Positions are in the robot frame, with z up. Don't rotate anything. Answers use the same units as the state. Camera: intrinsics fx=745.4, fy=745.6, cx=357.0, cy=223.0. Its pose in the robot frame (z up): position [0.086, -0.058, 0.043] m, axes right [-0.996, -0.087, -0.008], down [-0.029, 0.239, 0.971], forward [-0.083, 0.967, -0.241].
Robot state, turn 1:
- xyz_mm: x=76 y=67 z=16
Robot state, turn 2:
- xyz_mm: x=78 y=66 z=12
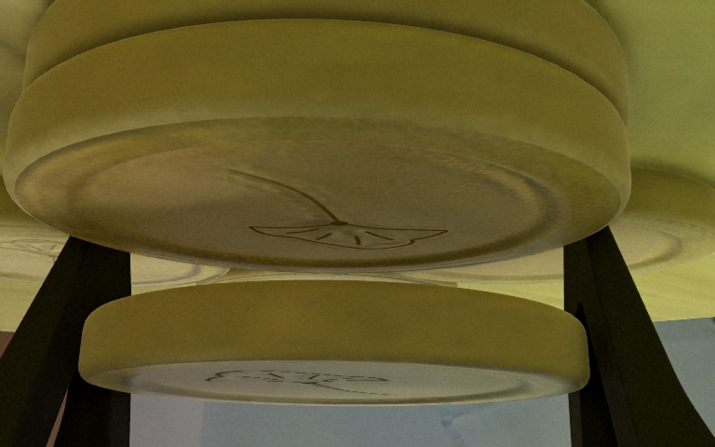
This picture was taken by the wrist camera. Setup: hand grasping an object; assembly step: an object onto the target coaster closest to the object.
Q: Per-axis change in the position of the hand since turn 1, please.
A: x=2 y=-1 z=-4
